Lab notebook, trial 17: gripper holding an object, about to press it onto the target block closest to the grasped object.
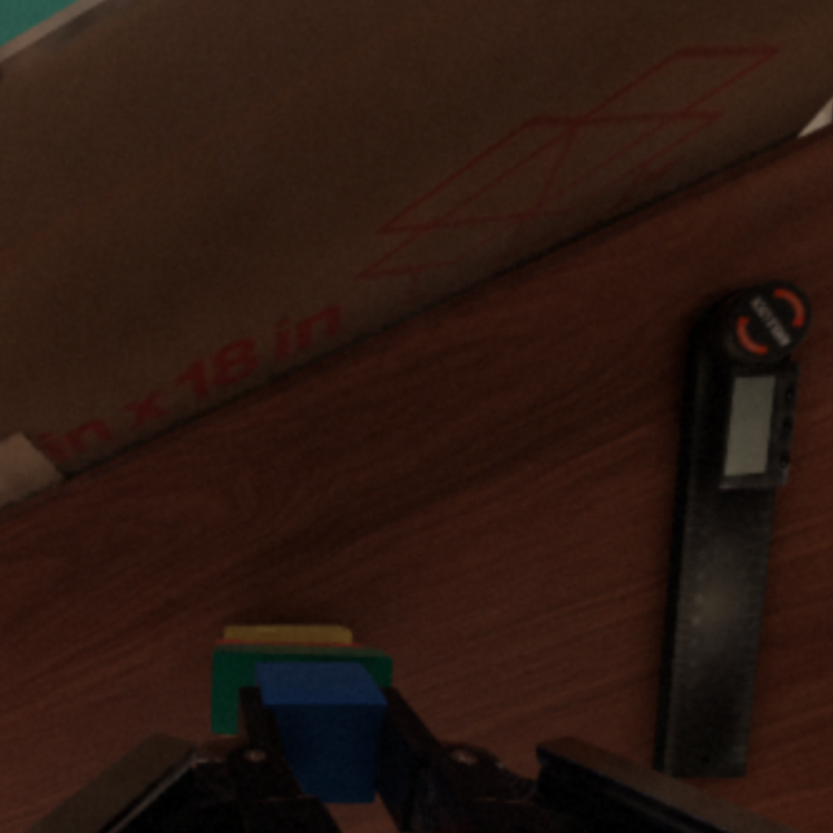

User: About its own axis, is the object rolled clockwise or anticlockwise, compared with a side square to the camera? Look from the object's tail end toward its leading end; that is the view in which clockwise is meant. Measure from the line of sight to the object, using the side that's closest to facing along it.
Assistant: Clockwise
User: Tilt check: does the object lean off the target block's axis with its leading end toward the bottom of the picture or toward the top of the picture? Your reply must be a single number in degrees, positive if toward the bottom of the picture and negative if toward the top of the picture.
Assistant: -13.7
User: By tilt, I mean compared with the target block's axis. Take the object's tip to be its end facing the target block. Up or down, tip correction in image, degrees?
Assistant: Down 13.7°
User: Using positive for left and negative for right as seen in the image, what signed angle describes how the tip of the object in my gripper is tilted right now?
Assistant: 4.3°
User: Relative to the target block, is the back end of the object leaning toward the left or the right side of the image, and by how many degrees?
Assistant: Toward the right side, 4.3 degrees
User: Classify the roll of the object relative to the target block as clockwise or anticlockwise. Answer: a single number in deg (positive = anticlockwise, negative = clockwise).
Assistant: +0.4
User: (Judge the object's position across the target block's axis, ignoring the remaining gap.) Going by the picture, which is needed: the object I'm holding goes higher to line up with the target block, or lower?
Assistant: lower
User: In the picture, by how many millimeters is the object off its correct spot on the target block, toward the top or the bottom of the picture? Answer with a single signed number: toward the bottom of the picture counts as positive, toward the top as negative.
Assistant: -1.6 mm
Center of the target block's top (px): (299, 696)
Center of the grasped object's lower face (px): (303, 707)
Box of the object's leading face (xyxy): [250, 661, 361, 750]
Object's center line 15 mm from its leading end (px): (313, 730)
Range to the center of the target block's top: 21.2 cm
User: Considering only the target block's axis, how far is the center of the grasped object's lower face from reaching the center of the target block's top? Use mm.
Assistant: Hard to tell from nearly end-on: roughly 12 to 34 mm. A side view would help.
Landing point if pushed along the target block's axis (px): (295, 691)
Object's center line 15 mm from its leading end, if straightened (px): (309, 718)
